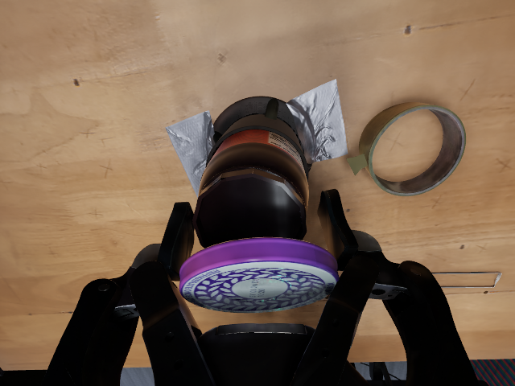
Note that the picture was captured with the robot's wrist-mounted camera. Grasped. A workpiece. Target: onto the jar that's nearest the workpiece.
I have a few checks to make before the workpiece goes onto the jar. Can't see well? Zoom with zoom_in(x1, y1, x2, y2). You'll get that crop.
zoom_in(100, 116, 370, 386)
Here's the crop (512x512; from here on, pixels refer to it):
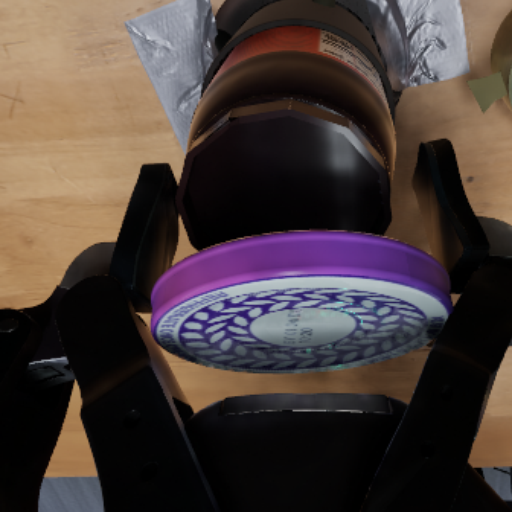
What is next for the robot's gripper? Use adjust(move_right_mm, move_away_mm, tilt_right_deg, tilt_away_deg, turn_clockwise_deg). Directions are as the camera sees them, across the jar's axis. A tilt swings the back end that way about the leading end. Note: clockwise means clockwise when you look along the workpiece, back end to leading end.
adjust(-7.2, -5.7, -8, -24, 0)
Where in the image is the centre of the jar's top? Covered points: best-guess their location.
(282, 209)
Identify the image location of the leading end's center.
(301, 300)
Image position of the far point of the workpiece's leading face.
(286, 345)
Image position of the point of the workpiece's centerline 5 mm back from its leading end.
(302, 322)
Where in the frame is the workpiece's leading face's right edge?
(442, 297)
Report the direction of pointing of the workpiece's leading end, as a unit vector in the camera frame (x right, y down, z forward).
[-0.05, -0.78, 0.63]
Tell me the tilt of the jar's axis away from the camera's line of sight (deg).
34°
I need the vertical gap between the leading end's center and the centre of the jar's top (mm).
27.5 mm
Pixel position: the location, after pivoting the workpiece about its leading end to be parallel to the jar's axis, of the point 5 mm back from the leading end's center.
(300, 317)
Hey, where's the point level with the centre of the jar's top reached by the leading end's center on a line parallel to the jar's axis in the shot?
(306, 229)
